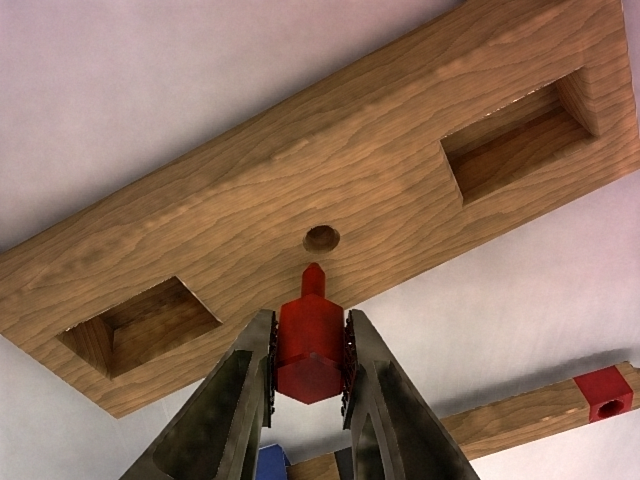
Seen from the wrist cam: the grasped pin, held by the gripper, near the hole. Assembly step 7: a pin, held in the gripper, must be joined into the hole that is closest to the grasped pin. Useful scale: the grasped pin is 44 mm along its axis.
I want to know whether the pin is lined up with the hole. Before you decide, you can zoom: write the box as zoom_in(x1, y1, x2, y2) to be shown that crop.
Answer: zoom_in(240, 200, 400, 360)
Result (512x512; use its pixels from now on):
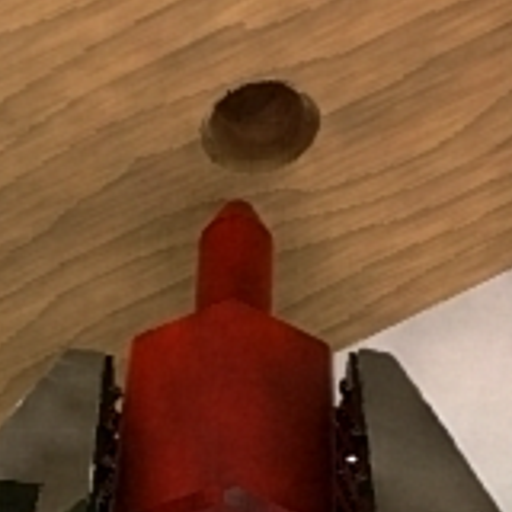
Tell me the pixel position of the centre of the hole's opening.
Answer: [259, 127]
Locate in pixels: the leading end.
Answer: [238, 211]
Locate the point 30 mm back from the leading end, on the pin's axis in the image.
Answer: [227, 446]
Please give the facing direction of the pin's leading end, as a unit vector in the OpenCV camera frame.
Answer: [0.02, -0.60, 0.80]
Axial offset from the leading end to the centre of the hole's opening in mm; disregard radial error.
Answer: 1.4 mm
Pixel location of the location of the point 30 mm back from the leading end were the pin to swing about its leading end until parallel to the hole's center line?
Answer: [305, 452]
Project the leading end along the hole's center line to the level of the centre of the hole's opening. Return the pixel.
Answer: [235, 201]
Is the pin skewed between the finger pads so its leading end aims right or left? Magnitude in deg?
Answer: 0°
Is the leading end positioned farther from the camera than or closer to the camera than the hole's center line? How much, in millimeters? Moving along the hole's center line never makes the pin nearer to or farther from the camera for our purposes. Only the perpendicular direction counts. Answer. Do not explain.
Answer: farther, 7.9 mm
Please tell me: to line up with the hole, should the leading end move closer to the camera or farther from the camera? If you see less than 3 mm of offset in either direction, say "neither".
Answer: closer
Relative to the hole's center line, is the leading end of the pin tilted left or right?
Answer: right
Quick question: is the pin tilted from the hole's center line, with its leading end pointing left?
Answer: no
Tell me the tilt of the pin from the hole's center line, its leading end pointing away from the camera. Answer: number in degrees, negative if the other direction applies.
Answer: 5
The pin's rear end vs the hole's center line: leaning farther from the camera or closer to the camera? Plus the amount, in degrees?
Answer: closer, 5°
